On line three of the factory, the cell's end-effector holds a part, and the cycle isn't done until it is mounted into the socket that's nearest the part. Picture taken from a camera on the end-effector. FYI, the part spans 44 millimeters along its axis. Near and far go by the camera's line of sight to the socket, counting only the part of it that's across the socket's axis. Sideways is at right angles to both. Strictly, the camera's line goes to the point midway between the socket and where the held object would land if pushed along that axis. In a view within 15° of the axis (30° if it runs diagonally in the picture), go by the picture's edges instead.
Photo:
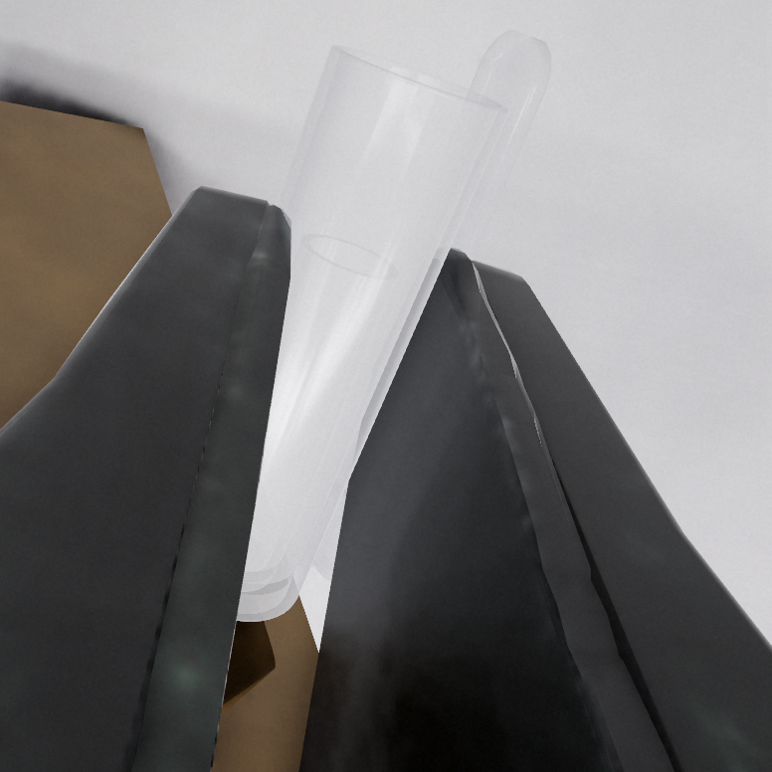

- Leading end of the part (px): (247, 565)
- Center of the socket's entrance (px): (183, 646)
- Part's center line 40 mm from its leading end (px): (442, 74)
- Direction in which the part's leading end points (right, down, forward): [-0.31, 0.88, 0.35]
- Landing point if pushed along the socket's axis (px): (169, 634)
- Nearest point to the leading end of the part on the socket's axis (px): (263, 578)
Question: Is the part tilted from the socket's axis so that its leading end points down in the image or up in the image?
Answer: Down
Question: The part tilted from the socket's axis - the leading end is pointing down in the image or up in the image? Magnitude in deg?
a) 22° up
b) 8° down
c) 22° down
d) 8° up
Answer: c
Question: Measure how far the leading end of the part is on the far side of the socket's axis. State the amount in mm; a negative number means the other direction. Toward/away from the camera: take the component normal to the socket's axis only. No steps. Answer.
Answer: -0.4
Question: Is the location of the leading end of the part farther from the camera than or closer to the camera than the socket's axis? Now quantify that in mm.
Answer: Closer, 0.4 mm
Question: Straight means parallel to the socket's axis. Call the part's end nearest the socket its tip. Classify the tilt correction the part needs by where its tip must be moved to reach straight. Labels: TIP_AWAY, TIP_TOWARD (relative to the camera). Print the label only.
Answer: TIP_AWAY
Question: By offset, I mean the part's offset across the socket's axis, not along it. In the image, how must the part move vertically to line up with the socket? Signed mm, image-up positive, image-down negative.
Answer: -1.6 mm
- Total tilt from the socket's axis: 24°
